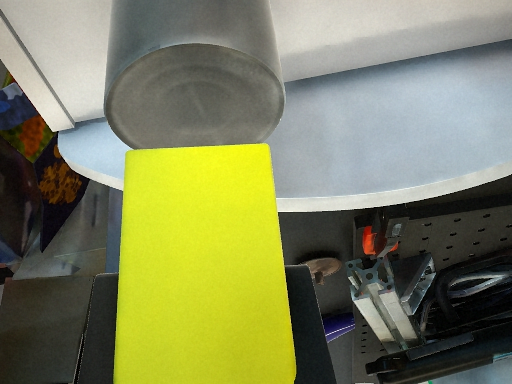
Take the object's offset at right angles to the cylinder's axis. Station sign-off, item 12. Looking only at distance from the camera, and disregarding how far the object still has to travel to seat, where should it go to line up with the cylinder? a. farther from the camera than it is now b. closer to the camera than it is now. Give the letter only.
b
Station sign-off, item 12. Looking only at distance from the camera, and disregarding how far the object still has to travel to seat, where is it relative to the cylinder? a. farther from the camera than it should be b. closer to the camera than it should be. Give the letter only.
a
